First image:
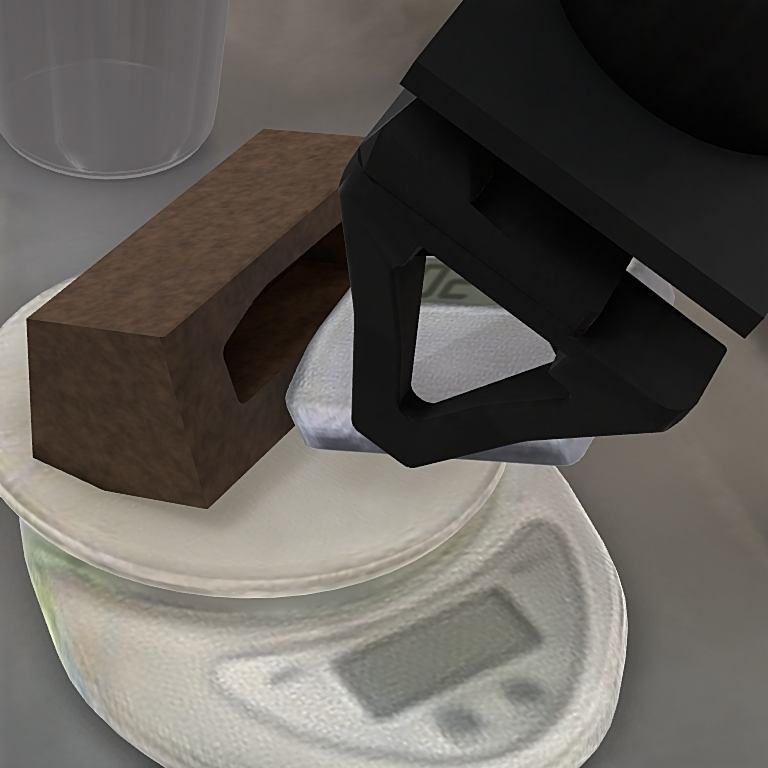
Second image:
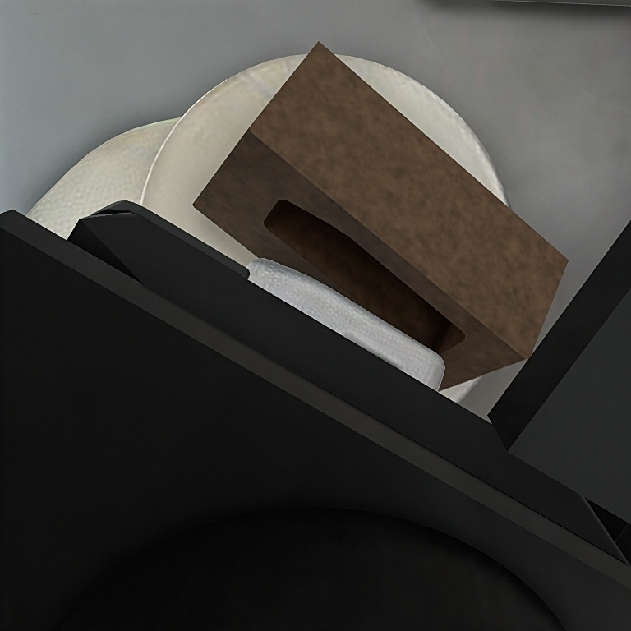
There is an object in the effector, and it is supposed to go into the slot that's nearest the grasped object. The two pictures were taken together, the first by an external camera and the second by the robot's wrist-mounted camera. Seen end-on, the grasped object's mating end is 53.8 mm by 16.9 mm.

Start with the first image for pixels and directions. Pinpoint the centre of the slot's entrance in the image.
[306, 298]
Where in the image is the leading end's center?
[345, 335]
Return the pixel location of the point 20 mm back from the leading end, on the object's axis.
[435, 339]
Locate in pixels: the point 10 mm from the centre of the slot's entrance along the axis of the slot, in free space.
[348, 303]
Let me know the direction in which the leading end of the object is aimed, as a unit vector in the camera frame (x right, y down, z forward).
[-0.86, -0.05, 0.50]
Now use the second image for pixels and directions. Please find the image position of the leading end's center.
[347, 316]
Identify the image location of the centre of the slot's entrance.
[365, 280]
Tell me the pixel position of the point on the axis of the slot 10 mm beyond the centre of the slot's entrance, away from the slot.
[346, 311]
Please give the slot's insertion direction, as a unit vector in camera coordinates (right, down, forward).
[0.45, -0.74, 0.50]
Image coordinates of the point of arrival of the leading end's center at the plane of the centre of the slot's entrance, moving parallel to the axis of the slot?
[355, 301]
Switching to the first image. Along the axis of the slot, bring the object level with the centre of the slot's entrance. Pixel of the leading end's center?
[325, 332]
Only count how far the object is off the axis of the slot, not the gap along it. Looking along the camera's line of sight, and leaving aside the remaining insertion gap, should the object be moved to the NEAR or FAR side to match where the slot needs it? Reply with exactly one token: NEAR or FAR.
NEAR
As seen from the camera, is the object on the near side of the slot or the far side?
far
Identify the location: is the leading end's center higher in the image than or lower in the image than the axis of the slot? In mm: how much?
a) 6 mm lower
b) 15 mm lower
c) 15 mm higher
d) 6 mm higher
a
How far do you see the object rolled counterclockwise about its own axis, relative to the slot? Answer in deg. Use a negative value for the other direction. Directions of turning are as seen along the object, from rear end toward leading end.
+7
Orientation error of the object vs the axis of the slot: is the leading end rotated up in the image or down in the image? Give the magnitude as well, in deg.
4° down
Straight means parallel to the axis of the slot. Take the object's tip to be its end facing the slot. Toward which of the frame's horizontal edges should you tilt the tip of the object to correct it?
Toward the top edge
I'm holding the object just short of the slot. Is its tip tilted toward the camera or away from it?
Toward the camera.
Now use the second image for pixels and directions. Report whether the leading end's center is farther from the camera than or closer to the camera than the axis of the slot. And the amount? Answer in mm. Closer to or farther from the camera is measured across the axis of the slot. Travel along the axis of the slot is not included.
10 mm farther
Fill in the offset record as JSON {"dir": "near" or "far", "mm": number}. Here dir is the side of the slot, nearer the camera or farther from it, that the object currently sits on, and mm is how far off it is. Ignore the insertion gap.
{"dir": "far", "mm": 10}
